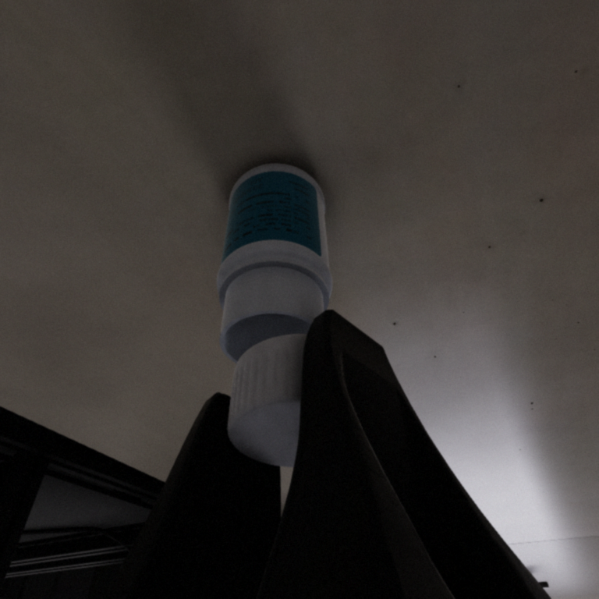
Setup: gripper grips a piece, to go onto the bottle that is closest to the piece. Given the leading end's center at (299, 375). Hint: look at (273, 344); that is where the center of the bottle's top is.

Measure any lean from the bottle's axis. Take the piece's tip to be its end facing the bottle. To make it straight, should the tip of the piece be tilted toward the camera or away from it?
The tip should be tilted 5° toward the camera.
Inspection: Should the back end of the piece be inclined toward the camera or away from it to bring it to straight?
The back end should be inclined 5° away from the camera.
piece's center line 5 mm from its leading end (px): (300, 391)
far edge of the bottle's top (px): (274, 372)
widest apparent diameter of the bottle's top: 106 px
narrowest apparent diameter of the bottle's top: 61 px
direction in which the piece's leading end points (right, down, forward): [-0.01, -0.70, 0.72]
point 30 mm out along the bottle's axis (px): (269, 446)
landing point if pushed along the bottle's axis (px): (299, 344)
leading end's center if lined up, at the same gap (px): (272, 376)
